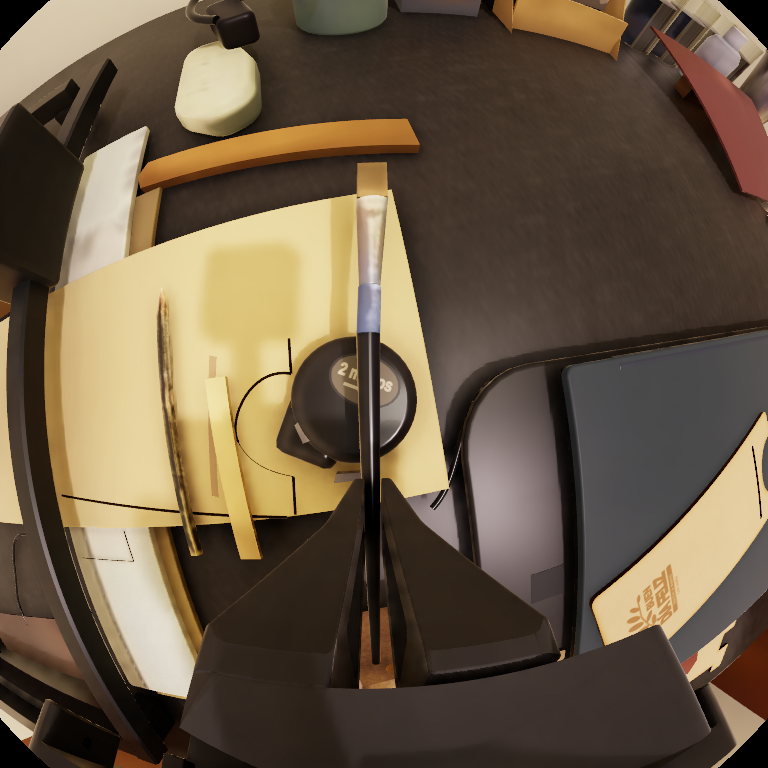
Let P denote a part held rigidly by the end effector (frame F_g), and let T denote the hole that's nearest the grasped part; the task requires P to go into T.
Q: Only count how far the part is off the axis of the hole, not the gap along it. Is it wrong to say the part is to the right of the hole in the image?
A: Yes
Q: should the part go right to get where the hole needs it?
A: yes
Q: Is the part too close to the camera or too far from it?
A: Too far
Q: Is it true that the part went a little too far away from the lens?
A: Yes
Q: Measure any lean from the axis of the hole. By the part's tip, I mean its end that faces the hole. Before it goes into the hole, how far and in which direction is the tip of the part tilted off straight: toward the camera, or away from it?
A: 3° away from the camera
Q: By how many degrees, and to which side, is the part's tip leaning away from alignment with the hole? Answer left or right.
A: 4 degrees, left
